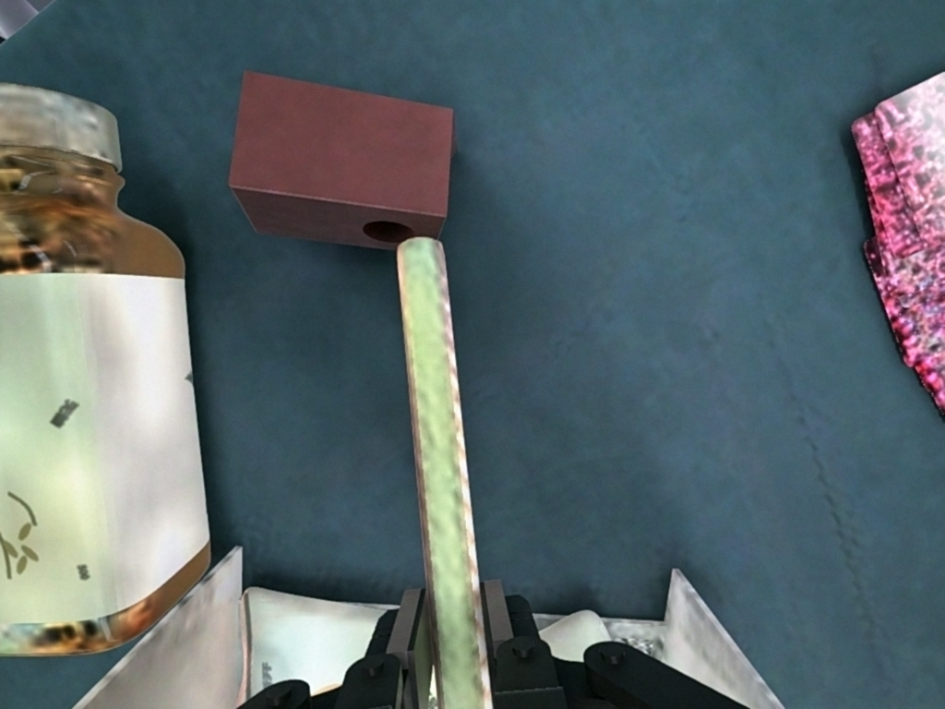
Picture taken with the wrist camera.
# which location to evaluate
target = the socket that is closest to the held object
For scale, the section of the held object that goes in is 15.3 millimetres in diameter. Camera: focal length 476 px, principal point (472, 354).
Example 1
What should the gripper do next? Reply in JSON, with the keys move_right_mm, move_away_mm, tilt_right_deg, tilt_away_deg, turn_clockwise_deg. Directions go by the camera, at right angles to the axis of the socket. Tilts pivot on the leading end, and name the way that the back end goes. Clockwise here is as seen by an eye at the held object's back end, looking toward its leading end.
{"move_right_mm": -10.1, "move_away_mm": 3.0, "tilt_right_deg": -9, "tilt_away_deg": -2, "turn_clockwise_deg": 0}
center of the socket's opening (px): (389, 232)
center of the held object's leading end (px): (419, 243)
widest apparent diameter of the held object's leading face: 45 px
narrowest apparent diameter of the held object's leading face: 15 px
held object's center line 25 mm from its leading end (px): (427, 318)
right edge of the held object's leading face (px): (441, 242)
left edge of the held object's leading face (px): (397, 244)
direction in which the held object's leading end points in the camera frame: [-0.11, -0.99, 0.10]
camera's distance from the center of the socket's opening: 16.5 cm
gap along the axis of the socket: 3.8 mm
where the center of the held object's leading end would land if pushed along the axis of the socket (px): (420, 232)
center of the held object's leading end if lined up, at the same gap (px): (388, 243)
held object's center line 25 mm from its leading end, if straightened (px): (414, 317)
